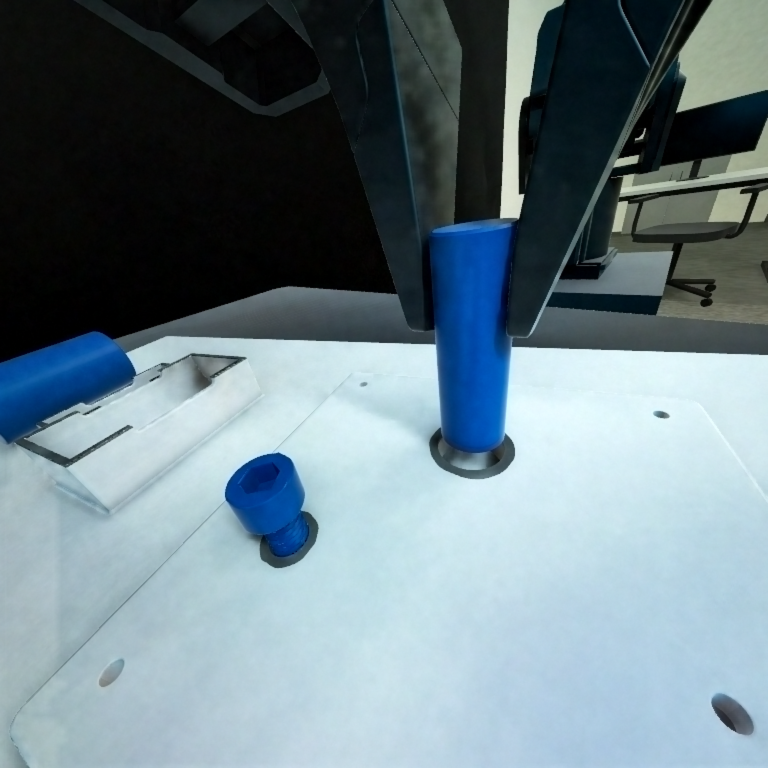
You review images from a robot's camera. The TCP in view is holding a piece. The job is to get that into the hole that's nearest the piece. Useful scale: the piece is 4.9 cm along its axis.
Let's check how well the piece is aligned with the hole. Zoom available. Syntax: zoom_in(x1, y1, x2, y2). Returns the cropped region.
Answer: zoom_in(220, 150, 640, 570)
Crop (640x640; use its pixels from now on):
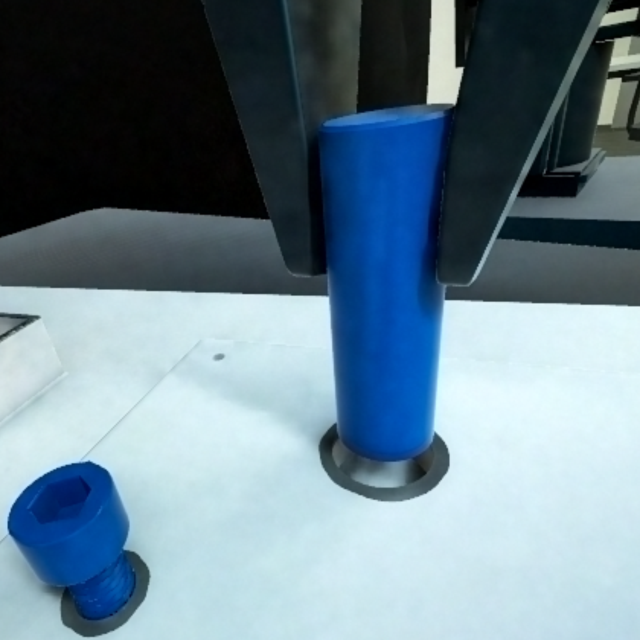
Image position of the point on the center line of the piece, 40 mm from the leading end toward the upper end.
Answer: [384, 195]
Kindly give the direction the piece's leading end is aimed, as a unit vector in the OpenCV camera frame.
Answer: [0.15, 0.84, 0.51]
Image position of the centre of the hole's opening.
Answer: [381, 450]
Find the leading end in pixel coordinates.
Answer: [384, 430]
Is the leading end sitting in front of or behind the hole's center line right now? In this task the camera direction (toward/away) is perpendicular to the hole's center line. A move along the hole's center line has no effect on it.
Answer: Behind
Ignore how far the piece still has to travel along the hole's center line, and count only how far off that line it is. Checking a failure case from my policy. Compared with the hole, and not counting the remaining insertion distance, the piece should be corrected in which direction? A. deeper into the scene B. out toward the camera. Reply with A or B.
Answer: B
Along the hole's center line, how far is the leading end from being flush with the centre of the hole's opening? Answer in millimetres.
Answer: 3.0 mm
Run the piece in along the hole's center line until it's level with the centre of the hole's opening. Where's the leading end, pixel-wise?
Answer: [384, 443]
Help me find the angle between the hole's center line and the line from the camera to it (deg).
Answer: 47°
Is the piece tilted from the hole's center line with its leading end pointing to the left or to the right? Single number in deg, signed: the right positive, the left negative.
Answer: 0
